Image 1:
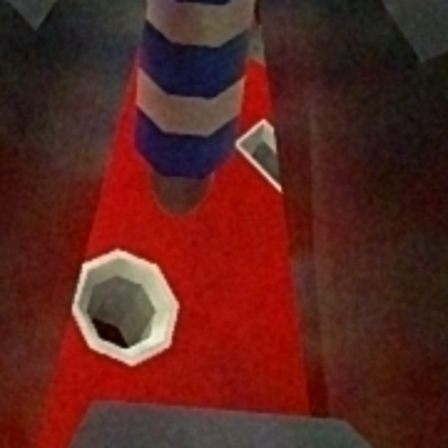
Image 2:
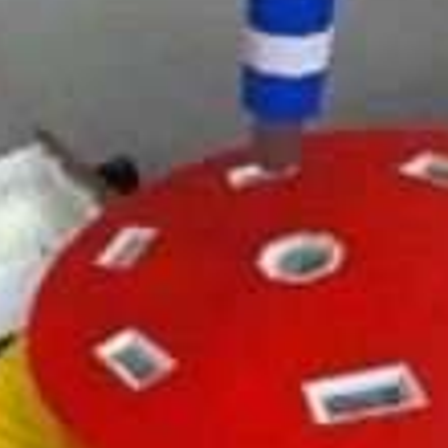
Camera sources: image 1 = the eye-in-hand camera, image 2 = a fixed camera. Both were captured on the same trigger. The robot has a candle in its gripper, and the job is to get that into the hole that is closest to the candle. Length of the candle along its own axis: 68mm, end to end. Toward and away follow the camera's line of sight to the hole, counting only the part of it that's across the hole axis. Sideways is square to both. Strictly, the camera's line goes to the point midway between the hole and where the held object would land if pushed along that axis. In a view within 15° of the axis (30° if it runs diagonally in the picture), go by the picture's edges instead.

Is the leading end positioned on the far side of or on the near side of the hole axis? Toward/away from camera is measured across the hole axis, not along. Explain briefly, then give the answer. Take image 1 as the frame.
Image 1: leading end at (178, 196), hole at (125, 305)
Image 2: leading end at (274, 165), hole at (299, 256)
Let g be the gap along the axis, d the offset away from image 1's camera, and s the offset to the right in image 1
s ≈ -0.9 mm
In image 1 it looks 13.3 mm out along the axis: 0.56 g + 0.83 d = 13.3
In image 2 it looks 15.3 mm out along the axis: 0.84 g - 0.44 d + 0.33 s = 15.3
Solving: g = 19.9 mm, d = 2.6 mm
Answer: Far side
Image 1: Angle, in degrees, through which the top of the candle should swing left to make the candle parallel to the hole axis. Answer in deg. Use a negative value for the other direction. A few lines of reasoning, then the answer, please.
Leading end at (178, 196)
30 mm back along its center line: (196, 22)
If it were straight, that would be at (268, 38)
The difference has a component of 69.4 px left
At about 9.02 px/mm, that's 69.4 / 9.02 = 7.7 mm
Its top leans asin(7.7 / 30) = 15° that way, so its leading end points right
Answer: -15
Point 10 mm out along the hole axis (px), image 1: (150, 261)
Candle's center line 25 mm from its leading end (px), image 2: (289, 21)
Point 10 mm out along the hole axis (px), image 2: (289, 208)
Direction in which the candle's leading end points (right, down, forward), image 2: [0.06, 0.86, 0.50]
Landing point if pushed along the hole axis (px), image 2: (296, 264)
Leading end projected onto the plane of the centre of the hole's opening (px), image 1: (128, 285)
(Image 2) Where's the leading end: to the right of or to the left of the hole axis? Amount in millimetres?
Left, 0.8 mm
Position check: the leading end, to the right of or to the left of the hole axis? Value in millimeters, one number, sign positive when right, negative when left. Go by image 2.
-0.8
